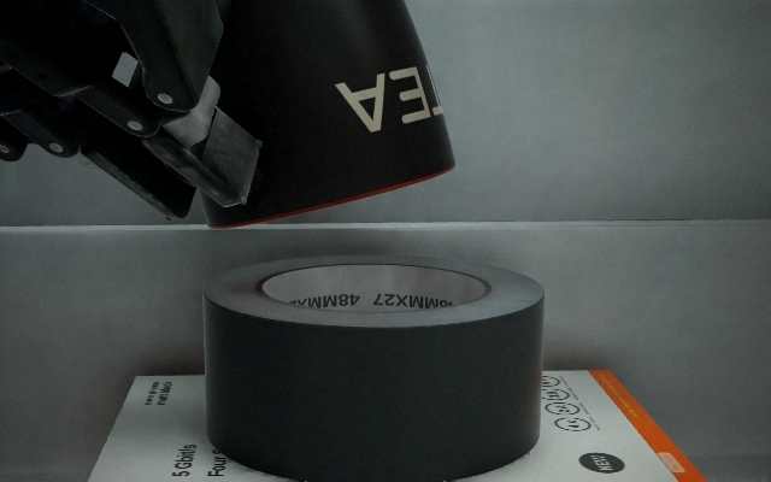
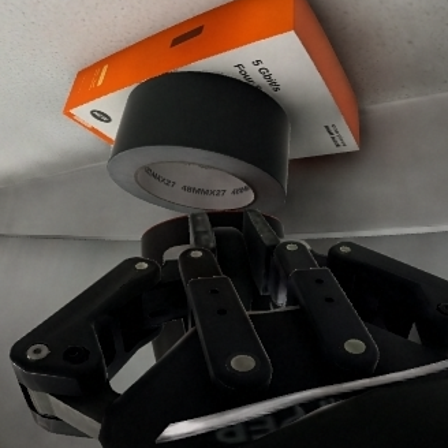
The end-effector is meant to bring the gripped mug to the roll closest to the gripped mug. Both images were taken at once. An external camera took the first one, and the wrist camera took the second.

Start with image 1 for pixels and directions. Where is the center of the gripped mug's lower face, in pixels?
(333, 198)
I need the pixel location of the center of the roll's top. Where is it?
(373, 285)
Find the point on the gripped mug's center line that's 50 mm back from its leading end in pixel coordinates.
(297, 56)
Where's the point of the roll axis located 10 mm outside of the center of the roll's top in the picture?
(373, 256)
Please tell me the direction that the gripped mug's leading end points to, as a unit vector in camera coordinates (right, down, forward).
[0.24, 0.97, 0.10]
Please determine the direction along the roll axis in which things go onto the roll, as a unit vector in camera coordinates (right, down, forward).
[-0.01, 0.98, 0.17]
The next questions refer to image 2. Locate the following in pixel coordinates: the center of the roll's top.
(195, 189)
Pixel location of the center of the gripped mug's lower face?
(212, 236)
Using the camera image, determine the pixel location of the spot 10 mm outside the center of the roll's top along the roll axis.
(192, 204)
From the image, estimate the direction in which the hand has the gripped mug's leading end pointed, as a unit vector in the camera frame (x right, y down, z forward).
[-0.04, -0.90, 0.44]
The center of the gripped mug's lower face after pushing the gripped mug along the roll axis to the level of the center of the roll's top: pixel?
(219, 192)
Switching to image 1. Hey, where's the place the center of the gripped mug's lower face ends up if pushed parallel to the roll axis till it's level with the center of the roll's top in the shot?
(333, 280)
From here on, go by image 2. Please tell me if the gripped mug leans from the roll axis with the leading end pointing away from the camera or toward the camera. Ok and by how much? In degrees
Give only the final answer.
Away, 5°
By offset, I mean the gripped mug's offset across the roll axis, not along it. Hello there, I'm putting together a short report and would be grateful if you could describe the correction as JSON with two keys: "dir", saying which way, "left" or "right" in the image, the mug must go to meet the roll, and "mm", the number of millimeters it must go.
{"dir": "left", "mm": 16}
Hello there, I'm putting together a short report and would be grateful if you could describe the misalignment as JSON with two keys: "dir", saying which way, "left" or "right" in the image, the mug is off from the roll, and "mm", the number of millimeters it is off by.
{"dir": "right", "mm": 16}
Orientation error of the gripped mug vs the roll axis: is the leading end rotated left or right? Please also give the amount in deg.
Left, 14°
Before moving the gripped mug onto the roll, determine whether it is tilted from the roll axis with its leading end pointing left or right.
Left
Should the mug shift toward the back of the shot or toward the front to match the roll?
Toward the back
